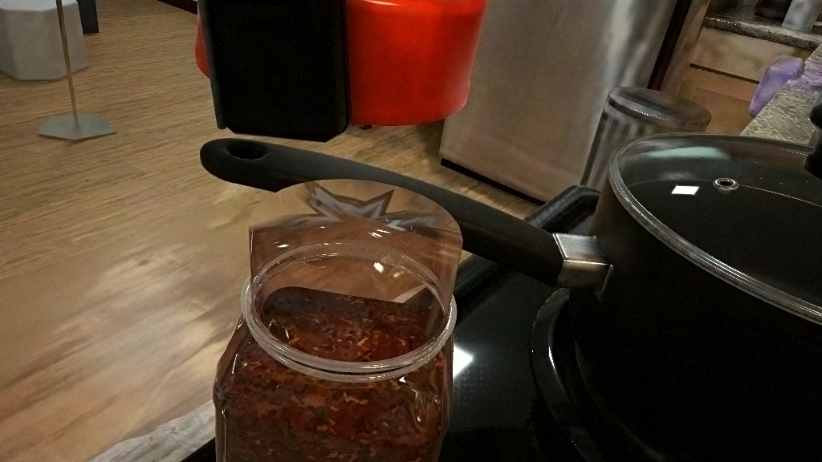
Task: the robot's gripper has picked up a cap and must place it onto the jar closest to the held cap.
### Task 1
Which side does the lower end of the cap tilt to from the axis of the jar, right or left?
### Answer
Left
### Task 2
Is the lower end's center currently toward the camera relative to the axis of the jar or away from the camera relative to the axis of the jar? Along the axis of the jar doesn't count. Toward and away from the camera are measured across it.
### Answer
Away
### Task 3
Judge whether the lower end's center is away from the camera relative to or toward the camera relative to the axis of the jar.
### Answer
Away
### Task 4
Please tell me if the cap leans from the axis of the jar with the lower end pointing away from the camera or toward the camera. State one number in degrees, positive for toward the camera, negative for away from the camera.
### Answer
-1.0
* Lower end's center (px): [336, 73]
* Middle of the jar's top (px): [358, 224]
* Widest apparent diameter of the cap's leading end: 273 px
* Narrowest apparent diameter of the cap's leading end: 86 px
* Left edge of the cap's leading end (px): [198, 51]
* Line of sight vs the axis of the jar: 60.1°
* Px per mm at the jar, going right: 4.2
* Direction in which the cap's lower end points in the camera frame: [-0.17, 0.84, 0.51]
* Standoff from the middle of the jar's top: 34.8 mm
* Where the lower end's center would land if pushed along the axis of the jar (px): [325, 216]
